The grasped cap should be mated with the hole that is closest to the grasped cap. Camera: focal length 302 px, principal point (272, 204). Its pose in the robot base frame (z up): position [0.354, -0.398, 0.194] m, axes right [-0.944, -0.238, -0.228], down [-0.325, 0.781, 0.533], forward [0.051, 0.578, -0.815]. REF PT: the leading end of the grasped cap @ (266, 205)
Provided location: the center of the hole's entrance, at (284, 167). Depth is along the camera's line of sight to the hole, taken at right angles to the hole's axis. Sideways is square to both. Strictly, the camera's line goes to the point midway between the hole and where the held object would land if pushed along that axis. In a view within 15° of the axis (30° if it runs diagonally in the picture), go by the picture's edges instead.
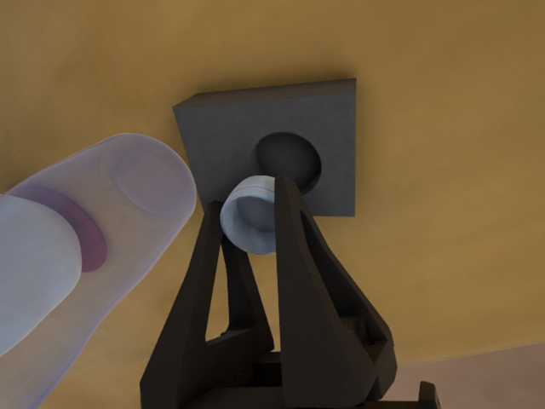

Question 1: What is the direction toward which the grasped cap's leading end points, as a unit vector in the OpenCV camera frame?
[0.26, -0.48, 0.84]

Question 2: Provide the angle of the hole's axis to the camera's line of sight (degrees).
28

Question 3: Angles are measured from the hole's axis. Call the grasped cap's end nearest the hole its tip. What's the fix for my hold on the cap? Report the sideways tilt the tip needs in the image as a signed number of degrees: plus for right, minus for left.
-3°

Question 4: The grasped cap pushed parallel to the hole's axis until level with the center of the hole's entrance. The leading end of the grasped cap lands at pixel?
(270, 195)

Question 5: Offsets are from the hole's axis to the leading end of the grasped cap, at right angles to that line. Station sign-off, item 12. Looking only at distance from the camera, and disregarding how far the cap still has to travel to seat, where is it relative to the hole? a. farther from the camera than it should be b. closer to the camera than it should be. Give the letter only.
a

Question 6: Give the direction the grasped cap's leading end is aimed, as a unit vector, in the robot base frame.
[-0.05, 0.05, -1.00]

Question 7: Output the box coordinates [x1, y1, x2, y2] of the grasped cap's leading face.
[234, 174, 299, 233]

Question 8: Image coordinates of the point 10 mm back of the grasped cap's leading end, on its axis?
(260, 215)

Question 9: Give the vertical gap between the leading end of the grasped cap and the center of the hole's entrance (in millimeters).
9

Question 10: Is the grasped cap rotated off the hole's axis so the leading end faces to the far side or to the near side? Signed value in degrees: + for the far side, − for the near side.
2

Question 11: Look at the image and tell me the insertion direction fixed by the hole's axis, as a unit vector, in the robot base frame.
[0.00, 0.00, -1.00]
